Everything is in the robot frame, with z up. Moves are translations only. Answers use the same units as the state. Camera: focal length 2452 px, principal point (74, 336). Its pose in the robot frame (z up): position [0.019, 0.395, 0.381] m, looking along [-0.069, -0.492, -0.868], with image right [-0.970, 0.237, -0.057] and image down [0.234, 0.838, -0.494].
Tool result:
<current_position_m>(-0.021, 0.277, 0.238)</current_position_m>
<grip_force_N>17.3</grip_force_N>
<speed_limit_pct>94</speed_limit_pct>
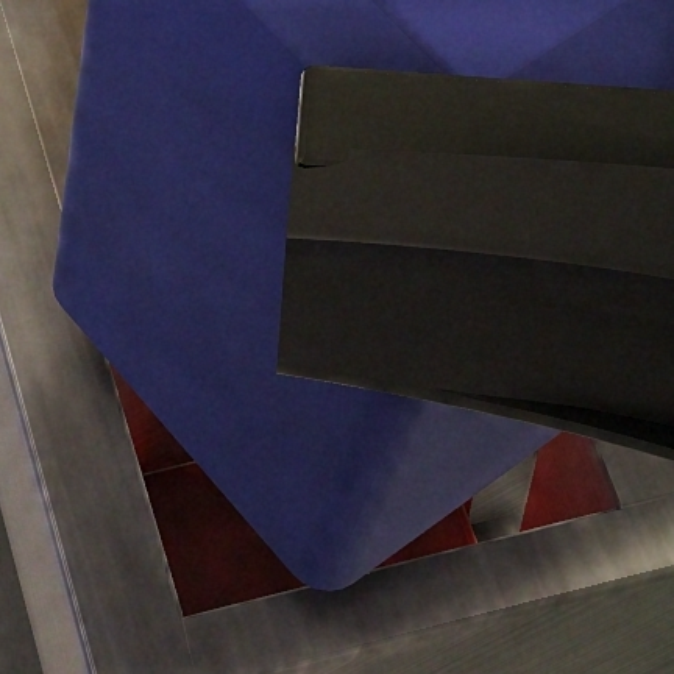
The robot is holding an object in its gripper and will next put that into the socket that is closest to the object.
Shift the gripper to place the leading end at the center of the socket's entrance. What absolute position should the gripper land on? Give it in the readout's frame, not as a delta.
(-0.021, 0.277, 0.231)
